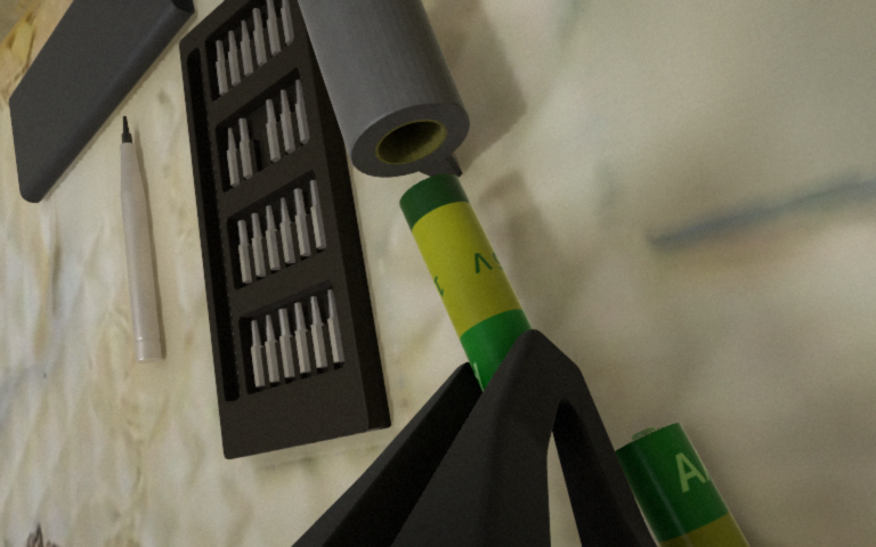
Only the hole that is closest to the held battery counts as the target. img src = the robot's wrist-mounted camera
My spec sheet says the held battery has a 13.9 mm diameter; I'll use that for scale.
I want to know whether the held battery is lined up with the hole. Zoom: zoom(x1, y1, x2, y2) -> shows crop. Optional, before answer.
zoom(290, 110, 660, 480)
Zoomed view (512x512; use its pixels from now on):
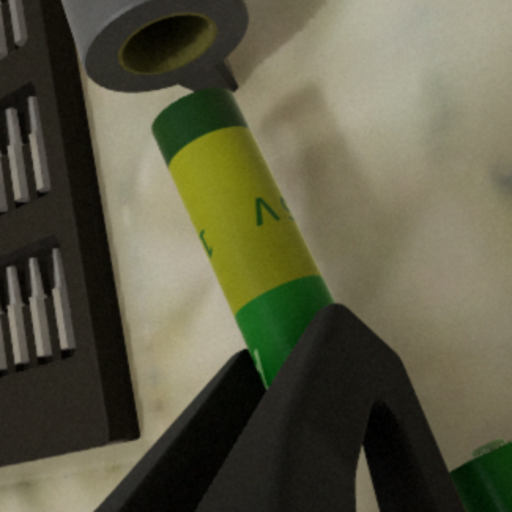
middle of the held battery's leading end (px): (192, 112)
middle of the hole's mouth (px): (167, 44)
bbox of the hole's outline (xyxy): [122, 14, 213, 72]
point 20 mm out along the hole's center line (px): (209, 156)
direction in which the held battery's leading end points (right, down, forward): [-0.39, -0.86, 0.33]
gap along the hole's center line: 11.3 mm
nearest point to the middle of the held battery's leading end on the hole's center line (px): (190, 106)
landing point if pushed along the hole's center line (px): (170, 52)
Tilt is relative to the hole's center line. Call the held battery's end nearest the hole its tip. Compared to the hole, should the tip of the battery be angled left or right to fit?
Right.
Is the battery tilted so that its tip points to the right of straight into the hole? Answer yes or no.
no
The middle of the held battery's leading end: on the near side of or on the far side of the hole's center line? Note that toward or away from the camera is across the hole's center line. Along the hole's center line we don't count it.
far side
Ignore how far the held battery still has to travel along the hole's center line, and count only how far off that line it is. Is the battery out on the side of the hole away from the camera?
Yes
